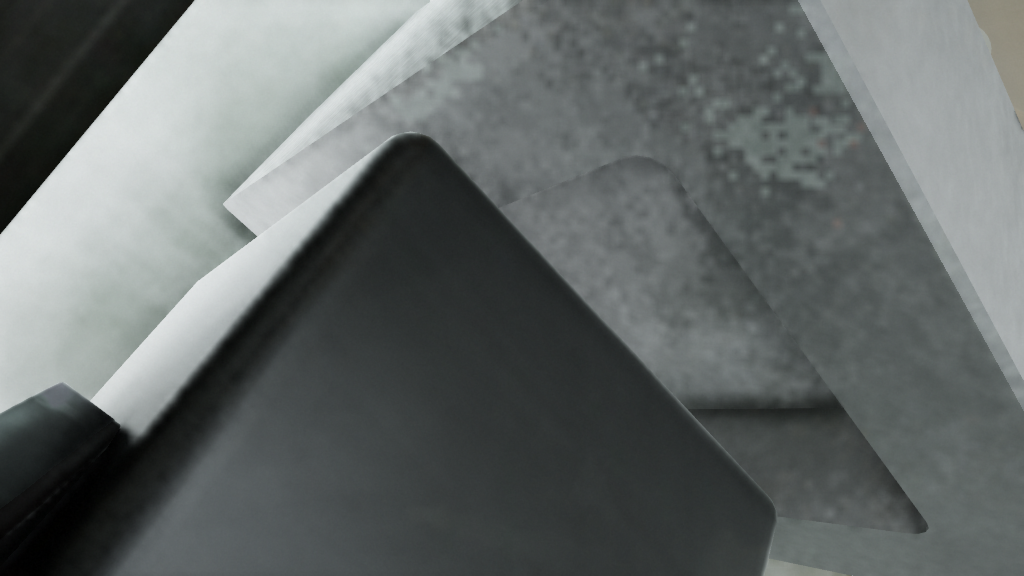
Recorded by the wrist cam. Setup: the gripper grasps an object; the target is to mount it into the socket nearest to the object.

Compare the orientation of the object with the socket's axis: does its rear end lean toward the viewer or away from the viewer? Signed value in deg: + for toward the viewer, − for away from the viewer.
+3

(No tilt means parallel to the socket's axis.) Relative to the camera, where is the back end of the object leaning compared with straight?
Toward the camera

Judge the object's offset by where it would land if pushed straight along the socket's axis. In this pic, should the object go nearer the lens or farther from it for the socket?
Farther

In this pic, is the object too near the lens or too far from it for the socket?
Too near

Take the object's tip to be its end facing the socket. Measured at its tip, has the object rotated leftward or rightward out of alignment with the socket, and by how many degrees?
Leftward, 3°

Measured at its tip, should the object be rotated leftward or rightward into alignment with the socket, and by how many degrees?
Rightward, 3°

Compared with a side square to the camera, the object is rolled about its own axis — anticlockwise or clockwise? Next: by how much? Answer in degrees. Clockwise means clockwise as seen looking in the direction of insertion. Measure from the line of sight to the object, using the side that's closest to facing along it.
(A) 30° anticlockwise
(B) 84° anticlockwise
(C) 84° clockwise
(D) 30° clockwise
D
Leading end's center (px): [467, 374]
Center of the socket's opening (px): [609, 386]
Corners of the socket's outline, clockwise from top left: [340, 257], [656, 150], [944, 547], [588, 490]
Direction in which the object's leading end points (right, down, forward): [0.41, -0.75, 0.53]
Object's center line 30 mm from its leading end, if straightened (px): [356, 551]
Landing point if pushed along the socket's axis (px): [502, 318]
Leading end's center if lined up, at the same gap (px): [579, 445]
